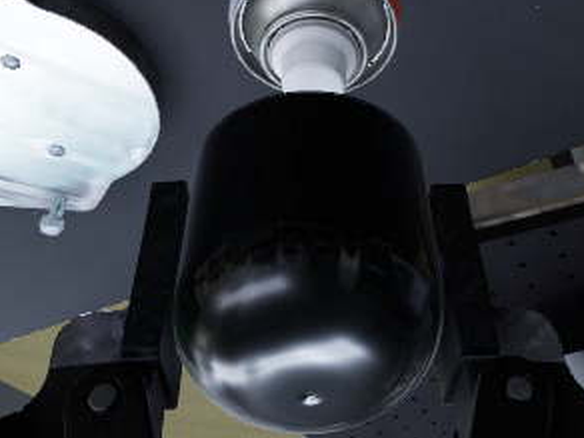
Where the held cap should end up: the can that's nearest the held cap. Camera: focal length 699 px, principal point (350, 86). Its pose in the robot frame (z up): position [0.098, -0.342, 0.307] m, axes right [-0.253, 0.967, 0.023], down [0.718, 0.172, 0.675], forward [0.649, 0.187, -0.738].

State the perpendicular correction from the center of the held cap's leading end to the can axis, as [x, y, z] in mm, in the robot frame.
[5.4, 1.5, 0.0]
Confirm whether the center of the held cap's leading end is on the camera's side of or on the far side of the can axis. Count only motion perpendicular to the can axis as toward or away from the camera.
Camera's side
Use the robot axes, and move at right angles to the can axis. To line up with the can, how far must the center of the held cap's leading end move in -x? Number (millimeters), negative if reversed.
-5
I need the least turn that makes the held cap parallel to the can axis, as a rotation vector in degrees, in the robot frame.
[0, 6, 0]
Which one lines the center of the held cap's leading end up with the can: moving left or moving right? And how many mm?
0 mm
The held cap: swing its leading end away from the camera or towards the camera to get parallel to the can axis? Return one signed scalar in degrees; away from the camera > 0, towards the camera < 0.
-6
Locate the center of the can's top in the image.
(313, 88)
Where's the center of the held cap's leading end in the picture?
(309, 182)
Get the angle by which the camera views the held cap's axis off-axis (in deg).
44°
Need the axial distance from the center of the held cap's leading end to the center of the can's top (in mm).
38 mm
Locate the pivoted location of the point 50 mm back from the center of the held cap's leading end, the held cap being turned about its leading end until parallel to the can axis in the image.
(304, 400)
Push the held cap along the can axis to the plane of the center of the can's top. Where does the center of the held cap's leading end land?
(312, 73)
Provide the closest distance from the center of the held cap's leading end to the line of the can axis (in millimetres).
6 mm
